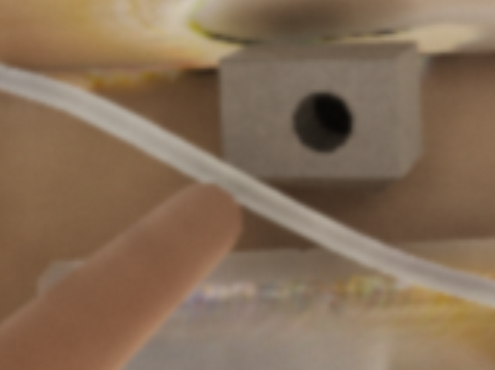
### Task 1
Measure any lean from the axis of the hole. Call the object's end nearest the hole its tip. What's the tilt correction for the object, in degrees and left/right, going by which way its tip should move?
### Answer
6° right

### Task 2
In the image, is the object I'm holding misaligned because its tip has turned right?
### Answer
No

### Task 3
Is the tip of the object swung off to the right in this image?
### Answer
No.

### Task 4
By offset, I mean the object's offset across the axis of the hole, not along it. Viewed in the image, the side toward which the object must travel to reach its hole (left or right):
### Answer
Left

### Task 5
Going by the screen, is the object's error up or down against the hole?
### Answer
The error is up on the screen.

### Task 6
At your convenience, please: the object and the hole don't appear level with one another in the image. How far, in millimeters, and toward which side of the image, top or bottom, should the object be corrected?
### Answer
Toward the bottom, 3 mm

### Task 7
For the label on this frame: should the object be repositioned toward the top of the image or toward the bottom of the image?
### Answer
Bottom

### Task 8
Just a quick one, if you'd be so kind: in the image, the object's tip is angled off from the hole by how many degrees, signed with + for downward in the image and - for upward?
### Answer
+4°
